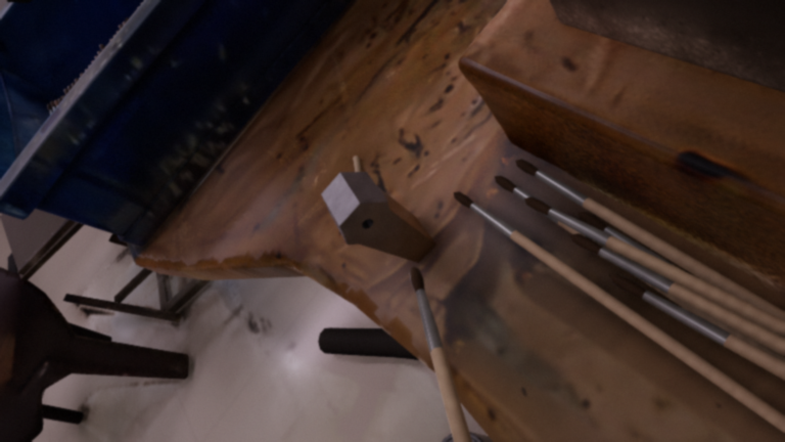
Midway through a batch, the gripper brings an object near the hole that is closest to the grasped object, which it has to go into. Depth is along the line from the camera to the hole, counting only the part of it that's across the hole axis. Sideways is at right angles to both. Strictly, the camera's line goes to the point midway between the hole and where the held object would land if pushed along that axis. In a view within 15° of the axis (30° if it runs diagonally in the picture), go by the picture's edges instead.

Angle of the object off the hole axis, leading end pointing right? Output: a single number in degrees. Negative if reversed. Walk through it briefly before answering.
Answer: Leading end at x=413, y=266
50 mm back along its center line: x=435, y=345
If it were straight, that would be at x=465, y=344
The difference has a component of 25.5 px left
At about 2.32 px/mm, that's 25.5 / 2.32 = 11.0 mm
Its back end leans asin(11.0 / 50) = 13° that way, so its leading end points right
Final answer: 13
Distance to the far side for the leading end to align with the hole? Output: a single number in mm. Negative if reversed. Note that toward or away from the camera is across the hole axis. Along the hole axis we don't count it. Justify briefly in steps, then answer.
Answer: Leading end at x=413, y=266, hole at x=367, y=223
Gap along the axis ≈ 34.6 mm
Pushed straight in, it lands at x=384, y=223
Its miss has a component of 8.8 px to the far side
Scale that way ≈ 1.22 px/mm
Offset = 8.8 / 1.22 = 7.2 mm
Final answer: -7.2
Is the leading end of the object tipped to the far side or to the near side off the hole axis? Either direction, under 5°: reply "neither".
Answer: far side
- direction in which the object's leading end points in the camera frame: [-0.16, -0.60, 0.78]
